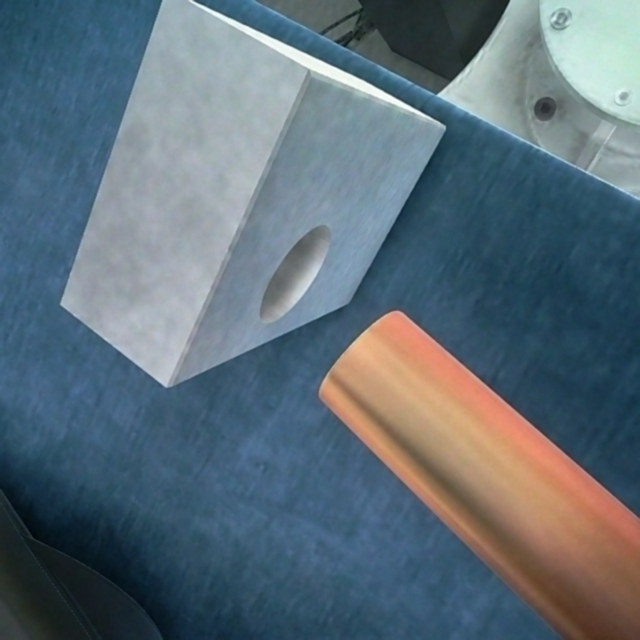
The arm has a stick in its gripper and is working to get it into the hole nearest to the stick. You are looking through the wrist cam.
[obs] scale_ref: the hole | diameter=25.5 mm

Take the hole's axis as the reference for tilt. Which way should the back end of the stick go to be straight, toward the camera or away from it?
Away from the camera, by 2°.

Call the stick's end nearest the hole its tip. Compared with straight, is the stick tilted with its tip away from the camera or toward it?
It's tilted with its tip away from the camera.

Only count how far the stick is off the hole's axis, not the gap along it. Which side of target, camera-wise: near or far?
Near.

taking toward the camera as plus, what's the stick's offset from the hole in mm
+4.6 mm

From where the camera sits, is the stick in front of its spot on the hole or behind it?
in front

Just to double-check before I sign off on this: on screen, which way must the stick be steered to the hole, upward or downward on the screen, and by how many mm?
Upward, 6.4 mm

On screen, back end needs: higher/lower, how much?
Higher, 8°
